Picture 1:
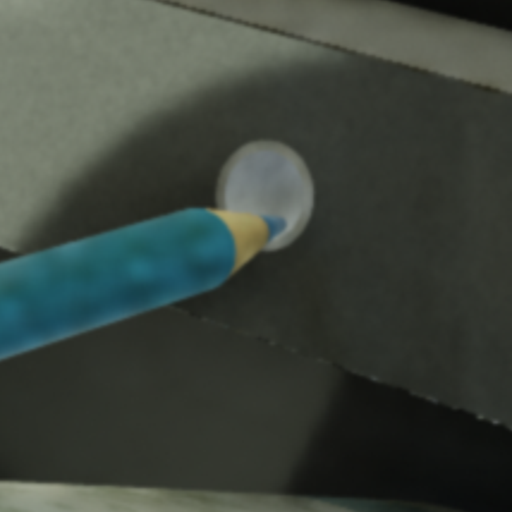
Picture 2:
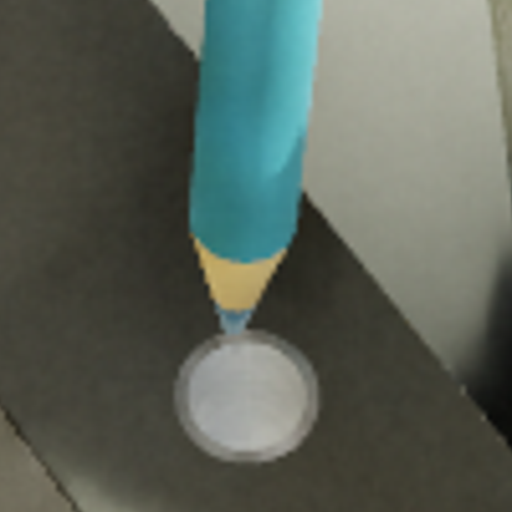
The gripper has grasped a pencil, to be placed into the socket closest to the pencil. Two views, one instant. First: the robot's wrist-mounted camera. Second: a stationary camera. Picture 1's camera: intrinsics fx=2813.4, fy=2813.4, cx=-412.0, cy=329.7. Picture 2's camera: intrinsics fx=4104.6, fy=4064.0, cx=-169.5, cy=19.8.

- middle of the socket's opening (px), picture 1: [264, 195]
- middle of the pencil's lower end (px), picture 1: [281, 223]
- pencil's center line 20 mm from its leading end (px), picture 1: [165, 259]
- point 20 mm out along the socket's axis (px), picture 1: [137, 197]
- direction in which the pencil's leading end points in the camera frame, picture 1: [0.66, -0.18, 0.73]
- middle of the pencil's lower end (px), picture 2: [232, 330]
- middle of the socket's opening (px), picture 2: [246, 395]
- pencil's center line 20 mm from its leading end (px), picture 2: [247, 174]
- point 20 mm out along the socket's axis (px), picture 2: [247, 280]
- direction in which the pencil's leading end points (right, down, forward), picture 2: [0.03, 0.58, 0.82]
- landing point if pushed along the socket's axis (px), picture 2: [232, 343]
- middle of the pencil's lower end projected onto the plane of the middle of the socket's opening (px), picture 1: [296, 223]
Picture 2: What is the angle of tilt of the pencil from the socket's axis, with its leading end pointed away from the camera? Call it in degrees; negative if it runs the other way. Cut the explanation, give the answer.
-8
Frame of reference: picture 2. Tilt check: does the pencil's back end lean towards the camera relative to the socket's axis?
no
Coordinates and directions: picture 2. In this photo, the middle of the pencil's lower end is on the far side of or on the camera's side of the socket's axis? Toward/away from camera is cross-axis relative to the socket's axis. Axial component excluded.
far side
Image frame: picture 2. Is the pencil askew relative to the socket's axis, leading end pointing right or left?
left
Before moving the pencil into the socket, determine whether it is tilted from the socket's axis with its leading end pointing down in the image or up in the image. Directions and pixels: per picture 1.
up
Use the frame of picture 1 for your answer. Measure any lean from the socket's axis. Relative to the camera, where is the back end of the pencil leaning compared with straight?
Toward the camera
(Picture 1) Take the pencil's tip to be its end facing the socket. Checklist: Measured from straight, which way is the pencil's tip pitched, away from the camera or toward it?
The tip is pitched 3° away from the camera.
